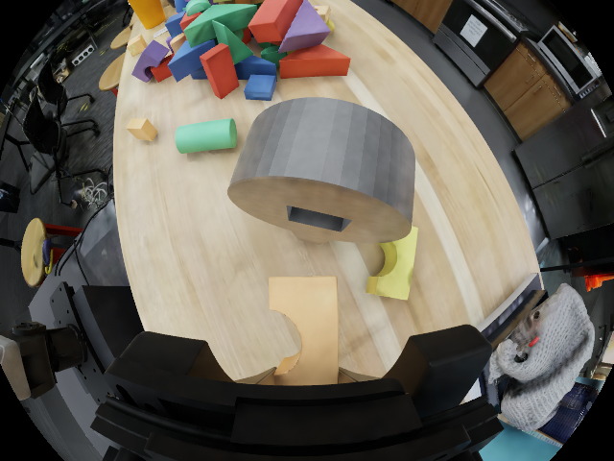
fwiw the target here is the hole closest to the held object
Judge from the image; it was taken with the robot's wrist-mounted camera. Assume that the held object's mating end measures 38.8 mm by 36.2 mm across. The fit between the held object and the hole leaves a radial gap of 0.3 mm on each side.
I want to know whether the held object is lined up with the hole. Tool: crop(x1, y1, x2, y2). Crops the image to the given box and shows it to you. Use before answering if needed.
crop(140, 140, 450, 450)
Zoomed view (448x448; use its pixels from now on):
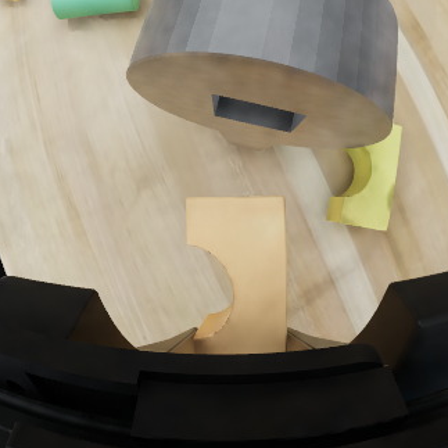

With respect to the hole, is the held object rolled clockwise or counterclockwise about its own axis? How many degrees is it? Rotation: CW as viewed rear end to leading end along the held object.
counterclockwise, 7 deg

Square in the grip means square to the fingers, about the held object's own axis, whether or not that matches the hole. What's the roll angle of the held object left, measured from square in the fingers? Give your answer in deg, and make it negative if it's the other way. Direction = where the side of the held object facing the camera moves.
6
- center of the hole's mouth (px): (255, 115)
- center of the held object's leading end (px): (238, 196)
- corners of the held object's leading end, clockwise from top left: (184, 196), (285, 195), (281, 196), (202, 197)
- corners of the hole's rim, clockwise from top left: (211, 93), (307, 115), (290, 133), (214, 115)
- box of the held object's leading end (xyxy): [184, 195, 285, 197]
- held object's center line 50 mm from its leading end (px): (240, 308)
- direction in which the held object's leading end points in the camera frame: [-0.02, -0.98, 0.21]
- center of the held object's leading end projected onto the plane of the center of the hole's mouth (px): (256, 115)
